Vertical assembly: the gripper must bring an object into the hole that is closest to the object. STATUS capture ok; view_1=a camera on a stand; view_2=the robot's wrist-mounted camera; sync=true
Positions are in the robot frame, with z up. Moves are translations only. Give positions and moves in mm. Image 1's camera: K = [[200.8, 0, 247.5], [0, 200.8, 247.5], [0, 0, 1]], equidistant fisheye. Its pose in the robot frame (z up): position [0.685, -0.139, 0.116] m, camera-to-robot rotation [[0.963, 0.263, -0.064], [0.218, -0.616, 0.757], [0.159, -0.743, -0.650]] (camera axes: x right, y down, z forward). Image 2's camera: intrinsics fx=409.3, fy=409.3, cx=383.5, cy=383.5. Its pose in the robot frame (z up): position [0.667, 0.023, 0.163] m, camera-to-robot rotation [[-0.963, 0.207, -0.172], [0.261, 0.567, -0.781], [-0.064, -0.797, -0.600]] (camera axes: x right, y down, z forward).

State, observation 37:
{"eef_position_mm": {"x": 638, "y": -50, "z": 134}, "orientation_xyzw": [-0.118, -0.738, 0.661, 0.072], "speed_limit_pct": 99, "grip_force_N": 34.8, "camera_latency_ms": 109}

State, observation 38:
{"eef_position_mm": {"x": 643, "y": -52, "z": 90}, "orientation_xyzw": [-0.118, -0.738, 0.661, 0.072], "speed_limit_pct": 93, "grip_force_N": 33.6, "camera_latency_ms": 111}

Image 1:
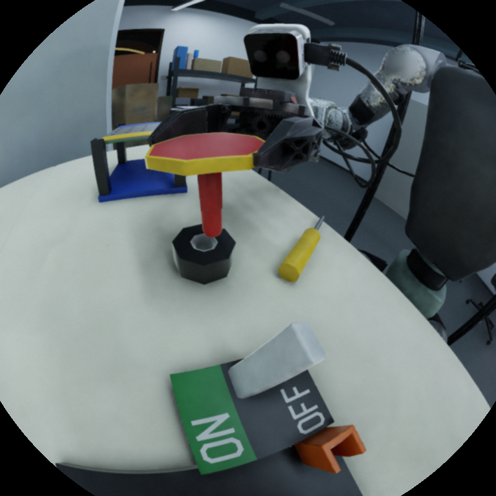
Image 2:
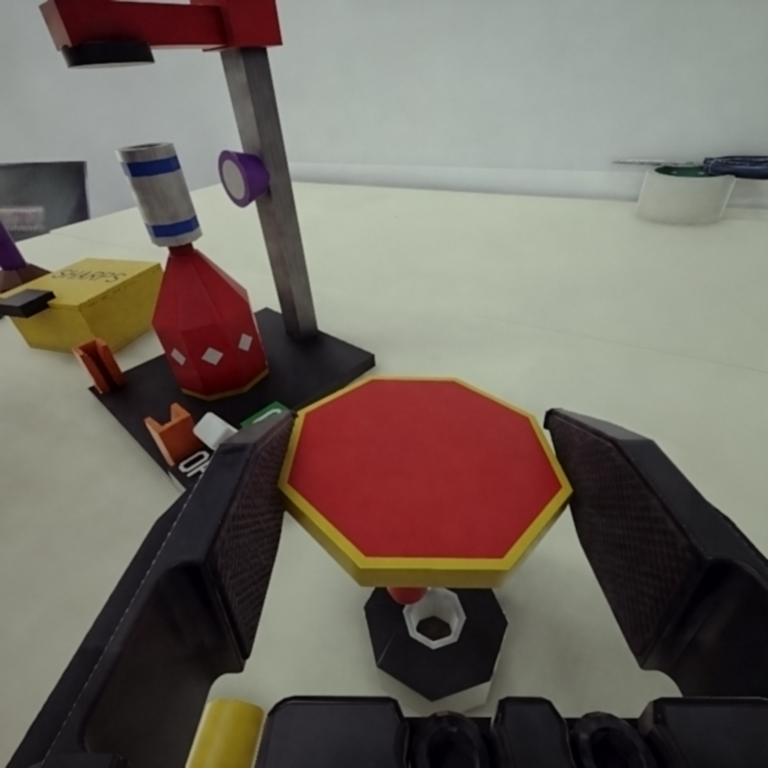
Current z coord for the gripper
90
